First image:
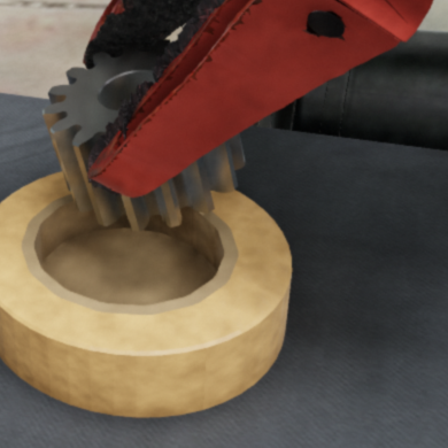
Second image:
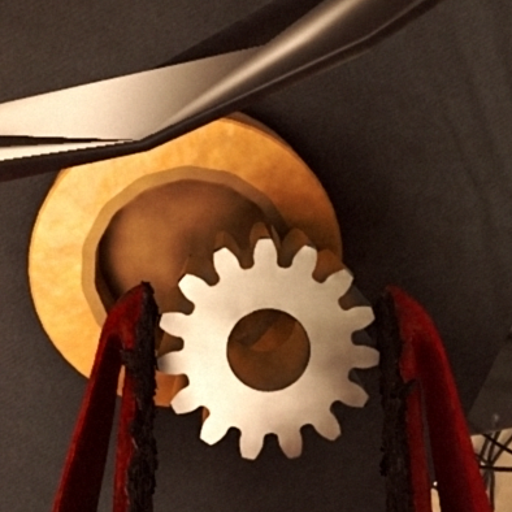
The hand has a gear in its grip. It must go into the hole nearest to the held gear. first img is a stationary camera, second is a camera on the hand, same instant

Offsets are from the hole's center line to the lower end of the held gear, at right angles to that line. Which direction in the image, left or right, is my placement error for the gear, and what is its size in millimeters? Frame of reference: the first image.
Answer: Right, 6.3 mm

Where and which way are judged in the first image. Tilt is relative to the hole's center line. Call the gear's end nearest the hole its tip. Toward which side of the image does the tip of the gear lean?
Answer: Right

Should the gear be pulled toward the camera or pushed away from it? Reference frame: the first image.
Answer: pulled

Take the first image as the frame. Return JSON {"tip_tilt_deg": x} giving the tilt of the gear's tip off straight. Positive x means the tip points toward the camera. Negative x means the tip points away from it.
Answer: {"tip_tilt_deg": -7}

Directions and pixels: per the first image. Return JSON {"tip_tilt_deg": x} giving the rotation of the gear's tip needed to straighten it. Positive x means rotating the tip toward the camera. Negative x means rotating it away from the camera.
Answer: {"tip_tilt_deg": 7}
